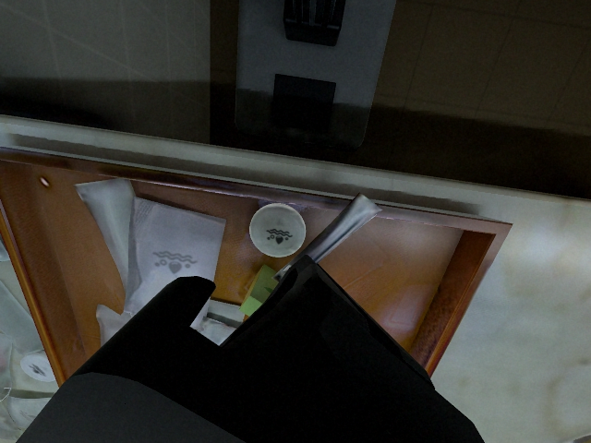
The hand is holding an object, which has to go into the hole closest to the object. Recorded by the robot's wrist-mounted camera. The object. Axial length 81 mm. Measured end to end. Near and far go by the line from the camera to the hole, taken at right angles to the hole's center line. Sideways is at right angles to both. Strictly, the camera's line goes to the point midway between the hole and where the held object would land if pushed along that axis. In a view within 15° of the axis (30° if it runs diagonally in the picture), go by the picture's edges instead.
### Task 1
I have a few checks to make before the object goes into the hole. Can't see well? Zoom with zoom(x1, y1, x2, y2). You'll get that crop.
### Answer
zoom(210, 200, 350, 340)
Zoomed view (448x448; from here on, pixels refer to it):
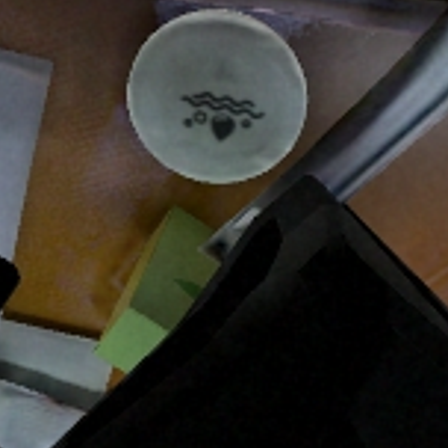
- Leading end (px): [226, 271]
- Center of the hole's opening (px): [205, 297]
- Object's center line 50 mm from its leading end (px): [391, 118]
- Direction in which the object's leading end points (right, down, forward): [-0.65, 0.68, 0.34]
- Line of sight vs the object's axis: 54.5°
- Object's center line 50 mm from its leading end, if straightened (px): [368, 94]
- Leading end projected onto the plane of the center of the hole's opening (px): [196, 309]
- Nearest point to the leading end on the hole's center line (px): [235, 260]

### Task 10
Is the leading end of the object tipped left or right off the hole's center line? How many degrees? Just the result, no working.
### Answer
Left, 7.1°

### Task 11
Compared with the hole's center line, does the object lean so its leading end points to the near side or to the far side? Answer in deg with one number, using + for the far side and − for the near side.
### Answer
2.5

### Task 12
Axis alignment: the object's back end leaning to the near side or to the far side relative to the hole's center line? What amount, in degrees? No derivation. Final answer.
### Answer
Near side, 2.5°

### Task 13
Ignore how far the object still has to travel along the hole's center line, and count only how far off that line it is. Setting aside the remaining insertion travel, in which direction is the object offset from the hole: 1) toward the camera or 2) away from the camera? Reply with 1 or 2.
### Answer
1

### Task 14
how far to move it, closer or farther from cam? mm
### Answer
farther, 5.2 mm
